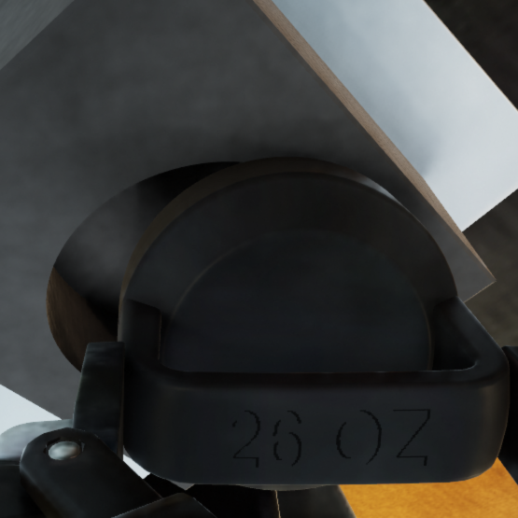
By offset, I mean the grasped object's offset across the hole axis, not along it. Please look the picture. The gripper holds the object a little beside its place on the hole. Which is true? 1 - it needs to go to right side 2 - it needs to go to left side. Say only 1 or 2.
2

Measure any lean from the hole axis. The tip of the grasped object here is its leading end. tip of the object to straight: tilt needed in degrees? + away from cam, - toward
-22°

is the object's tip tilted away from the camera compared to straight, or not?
yes

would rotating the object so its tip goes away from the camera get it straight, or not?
no

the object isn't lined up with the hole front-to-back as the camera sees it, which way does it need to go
back, away from the camera

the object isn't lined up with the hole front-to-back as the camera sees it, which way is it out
forward, toward the camera

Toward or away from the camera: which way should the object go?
Away from the camera
